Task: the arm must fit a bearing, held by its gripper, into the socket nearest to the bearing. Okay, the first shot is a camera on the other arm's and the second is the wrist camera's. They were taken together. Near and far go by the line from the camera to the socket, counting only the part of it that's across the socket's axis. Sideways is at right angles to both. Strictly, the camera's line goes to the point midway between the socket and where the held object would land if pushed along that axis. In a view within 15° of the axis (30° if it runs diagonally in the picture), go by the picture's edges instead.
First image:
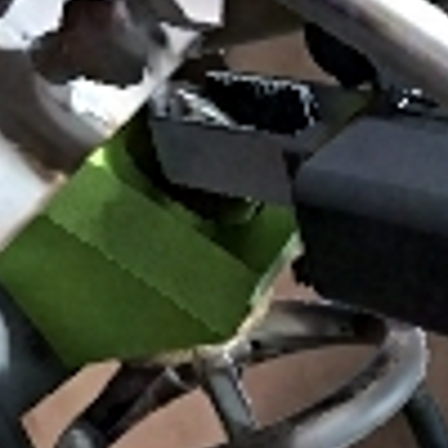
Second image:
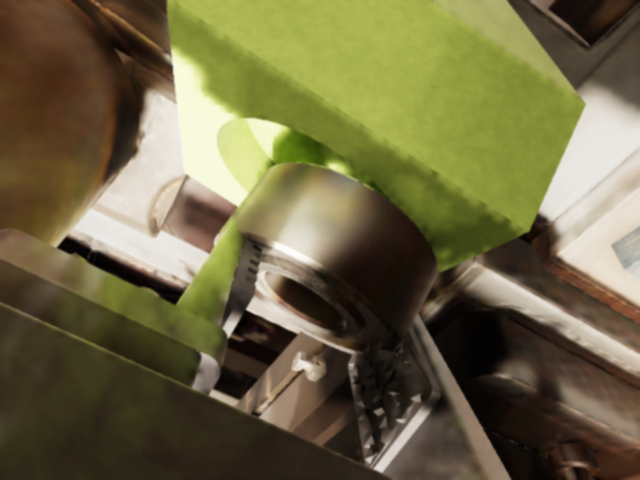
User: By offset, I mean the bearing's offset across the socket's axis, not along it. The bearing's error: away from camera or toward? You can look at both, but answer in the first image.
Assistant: Toward the camera.
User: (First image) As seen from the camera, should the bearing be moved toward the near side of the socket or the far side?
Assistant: far
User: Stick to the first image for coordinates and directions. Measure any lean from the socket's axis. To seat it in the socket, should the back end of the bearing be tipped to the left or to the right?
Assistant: left
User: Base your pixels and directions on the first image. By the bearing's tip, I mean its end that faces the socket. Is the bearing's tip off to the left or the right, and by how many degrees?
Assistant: The left, 4°
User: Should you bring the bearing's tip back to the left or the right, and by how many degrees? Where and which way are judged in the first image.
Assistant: The right, 4°
